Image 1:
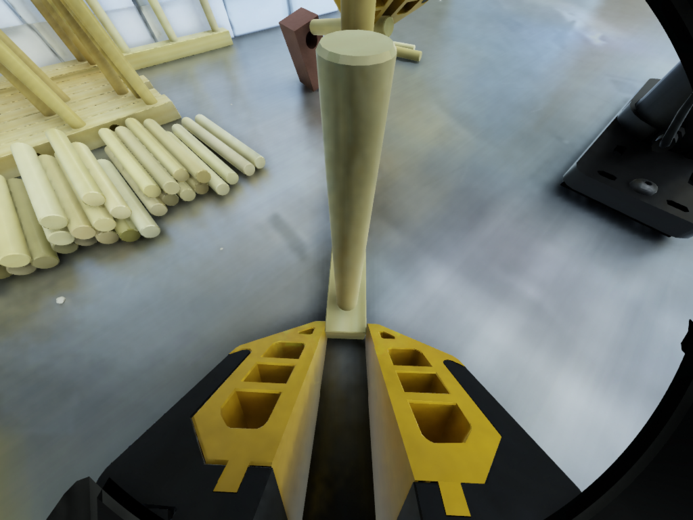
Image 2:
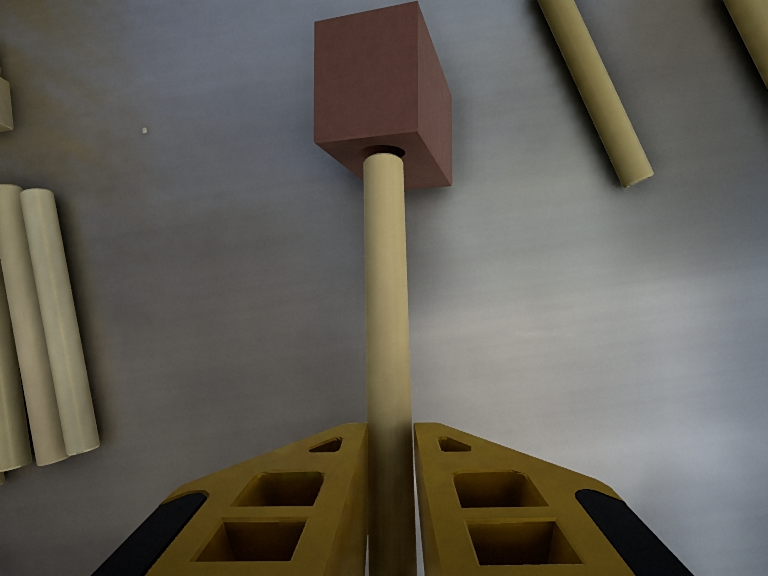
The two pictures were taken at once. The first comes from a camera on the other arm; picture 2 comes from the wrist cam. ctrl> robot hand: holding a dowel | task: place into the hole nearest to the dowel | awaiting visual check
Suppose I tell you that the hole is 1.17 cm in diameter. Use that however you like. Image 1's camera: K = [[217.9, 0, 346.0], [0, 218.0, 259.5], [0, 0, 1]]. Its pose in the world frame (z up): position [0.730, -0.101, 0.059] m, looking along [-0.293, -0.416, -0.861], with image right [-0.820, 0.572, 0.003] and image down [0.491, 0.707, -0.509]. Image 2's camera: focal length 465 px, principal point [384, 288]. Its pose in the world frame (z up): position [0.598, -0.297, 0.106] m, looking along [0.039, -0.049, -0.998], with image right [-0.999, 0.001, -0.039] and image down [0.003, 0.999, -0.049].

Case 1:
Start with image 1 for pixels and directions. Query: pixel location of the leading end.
[313, 27]
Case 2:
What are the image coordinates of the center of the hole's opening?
[311, 40]
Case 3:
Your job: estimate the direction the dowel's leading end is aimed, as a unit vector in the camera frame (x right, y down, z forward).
[-0.59, -0.59, 0.56]
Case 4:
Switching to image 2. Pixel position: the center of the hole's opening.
[382, 153]
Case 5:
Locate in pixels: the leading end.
[383, 162]
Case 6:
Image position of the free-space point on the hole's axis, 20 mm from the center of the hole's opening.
[382, 232]
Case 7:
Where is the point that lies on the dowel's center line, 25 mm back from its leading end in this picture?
[385, 266]
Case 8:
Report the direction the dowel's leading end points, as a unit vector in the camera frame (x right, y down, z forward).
[-0.02, -0.97, 0.23]
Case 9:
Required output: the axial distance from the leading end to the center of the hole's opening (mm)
5.1
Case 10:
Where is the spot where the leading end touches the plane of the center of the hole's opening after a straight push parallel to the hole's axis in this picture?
[383, 140]
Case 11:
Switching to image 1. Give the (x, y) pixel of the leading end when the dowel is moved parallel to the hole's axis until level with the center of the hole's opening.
[310, 25]
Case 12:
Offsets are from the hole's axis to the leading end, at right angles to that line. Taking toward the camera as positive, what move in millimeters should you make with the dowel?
-3.3 mm
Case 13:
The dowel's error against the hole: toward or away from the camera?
Toward
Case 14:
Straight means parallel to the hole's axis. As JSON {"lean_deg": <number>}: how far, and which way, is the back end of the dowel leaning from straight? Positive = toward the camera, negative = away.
{"lean_deg": 3}
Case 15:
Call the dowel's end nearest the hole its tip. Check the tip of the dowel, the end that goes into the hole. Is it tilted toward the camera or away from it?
Away from it
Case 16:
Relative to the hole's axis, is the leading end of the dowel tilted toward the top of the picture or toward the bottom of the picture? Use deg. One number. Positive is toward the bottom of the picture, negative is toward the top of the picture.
+10
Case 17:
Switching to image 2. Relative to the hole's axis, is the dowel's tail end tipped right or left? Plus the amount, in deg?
1° right
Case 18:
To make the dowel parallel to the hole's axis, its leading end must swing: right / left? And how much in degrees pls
1° right
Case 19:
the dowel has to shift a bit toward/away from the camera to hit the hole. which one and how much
away, 8.8 mm
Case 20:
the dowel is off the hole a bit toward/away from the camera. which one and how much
toward, 8.8 mm
